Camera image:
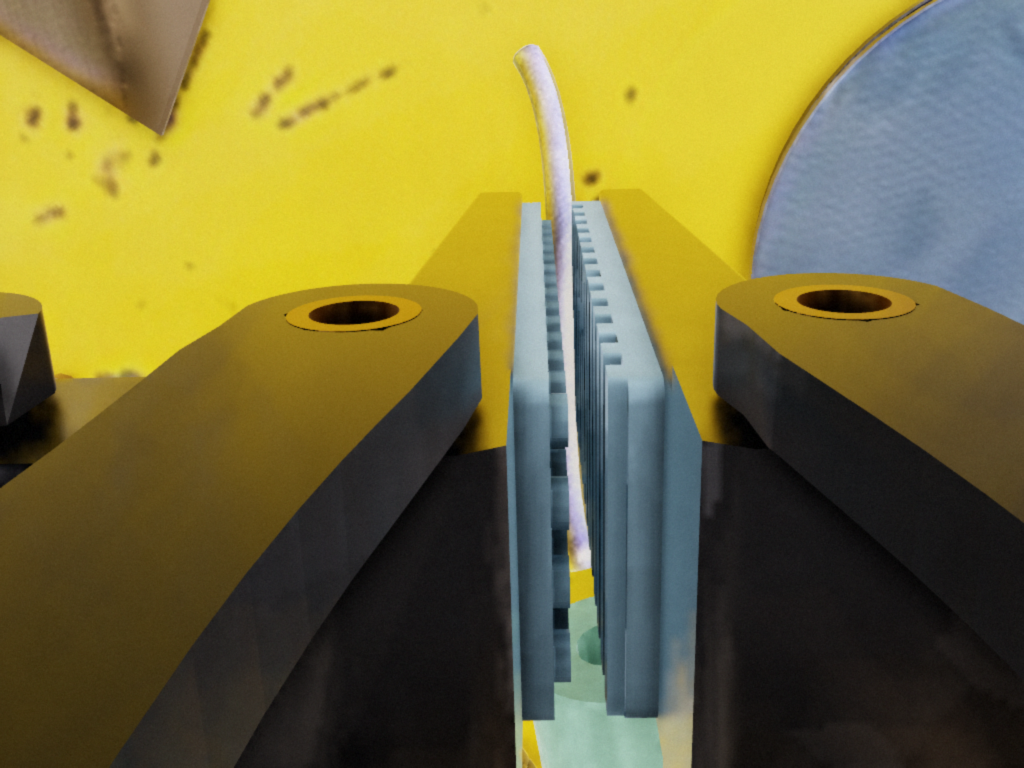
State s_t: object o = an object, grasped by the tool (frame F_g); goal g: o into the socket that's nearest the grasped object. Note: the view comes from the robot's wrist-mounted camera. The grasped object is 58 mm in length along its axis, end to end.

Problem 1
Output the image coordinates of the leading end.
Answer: [582, 571]

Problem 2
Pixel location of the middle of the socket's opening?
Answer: [617, 642]

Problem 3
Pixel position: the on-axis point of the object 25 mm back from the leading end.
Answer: [565, 337]

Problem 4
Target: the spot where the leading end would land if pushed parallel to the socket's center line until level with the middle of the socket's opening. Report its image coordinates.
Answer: [594, 646]

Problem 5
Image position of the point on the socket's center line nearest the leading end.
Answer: [606, 567]

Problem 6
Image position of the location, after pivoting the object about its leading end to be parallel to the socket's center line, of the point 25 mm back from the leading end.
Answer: [545, 347]

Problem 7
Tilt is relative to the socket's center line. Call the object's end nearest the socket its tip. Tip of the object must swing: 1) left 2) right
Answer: 2

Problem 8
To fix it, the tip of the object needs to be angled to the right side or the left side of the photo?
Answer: It needs to be angled to the right side.

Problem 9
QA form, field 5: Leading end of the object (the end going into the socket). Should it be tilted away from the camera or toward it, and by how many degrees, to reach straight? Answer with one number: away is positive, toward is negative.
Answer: 26°
